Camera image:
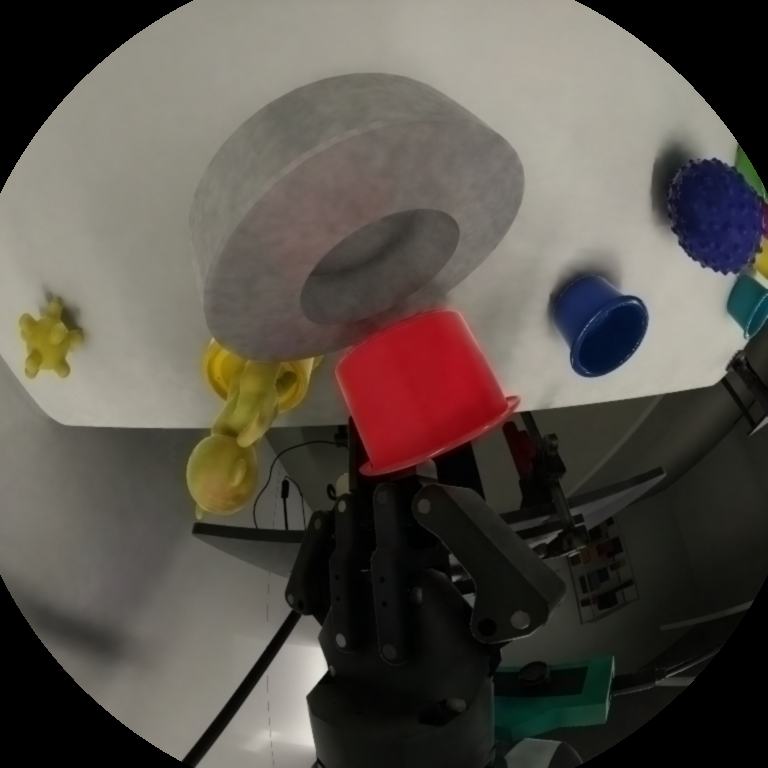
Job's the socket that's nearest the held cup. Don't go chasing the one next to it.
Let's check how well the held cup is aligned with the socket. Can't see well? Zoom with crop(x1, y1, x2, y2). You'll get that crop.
crop(250, 190, 600, 540)
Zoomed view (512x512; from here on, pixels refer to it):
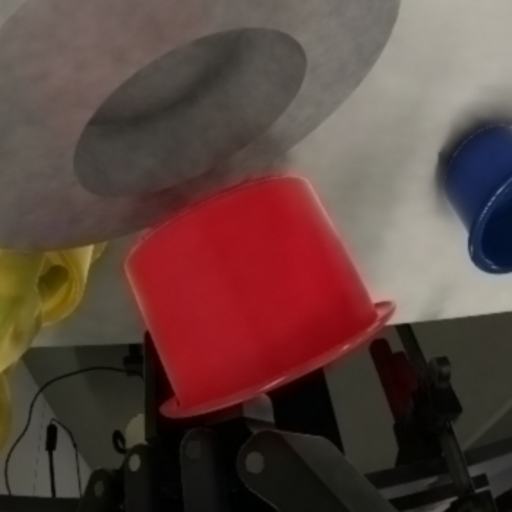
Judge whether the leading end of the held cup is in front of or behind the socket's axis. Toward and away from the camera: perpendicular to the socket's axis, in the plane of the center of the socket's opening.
behind
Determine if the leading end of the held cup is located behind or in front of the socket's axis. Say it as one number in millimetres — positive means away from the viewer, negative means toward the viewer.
27
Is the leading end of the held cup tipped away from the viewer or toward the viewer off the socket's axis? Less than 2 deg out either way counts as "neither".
neither
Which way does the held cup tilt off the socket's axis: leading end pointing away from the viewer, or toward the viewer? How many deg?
toward, 1 deg
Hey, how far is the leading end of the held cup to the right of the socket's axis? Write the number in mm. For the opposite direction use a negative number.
-8
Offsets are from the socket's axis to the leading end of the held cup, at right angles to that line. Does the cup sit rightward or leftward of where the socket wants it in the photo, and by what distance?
Leftward, 8 mm
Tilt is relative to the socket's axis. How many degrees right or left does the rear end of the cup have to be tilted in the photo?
4° right.
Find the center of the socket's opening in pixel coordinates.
(196, 124)
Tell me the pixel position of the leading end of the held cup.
(215, 221)
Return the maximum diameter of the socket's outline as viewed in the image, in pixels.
261 px
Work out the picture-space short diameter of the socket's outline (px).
122 px
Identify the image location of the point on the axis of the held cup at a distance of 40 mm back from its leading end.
(275, 351)
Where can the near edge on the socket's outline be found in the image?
(161, 55)
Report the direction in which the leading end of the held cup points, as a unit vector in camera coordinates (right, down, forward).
[-0.41, -0.90, 0.11]
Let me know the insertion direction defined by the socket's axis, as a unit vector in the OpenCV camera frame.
[-0.47, -0.87, 0.14]
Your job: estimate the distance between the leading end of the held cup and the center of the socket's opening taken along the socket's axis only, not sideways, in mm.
16 mm
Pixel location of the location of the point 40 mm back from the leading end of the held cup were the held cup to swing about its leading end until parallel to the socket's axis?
(284, 347)
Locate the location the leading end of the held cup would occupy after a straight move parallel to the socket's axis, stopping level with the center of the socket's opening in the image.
(189, 176)
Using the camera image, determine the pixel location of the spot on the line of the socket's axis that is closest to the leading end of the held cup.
(229, 178)
